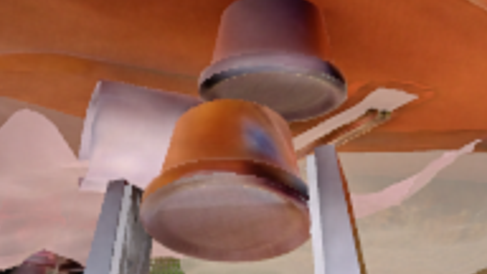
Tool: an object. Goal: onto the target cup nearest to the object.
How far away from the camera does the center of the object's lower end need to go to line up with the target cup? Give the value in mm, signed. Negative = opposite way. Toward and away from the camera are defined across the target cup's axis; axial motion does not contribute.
6
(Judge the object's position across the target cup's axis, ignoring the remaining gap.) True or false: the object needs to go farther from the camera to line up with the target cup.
True
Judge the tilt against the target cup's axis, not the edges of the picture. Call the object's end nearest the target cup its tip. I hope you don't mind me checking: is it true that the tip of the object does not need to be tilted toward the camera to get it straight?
No
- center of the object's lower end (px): [232, 133]
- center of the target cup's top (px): [272, 99]
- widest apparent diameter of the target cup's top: 149 px
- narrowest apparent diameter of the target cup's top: 56 px
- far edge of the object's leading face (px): [233, 166]
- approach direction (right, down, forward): [0.03, -0.89, 0.45]
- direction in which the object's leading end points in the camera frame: [0.03, -0.72, 0.69]
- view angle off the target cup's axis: 68 deg
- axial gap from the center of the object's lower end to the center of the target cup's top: 12 mm
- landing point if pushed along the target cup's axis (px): [233, 90]
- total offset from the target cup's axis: 12 mm
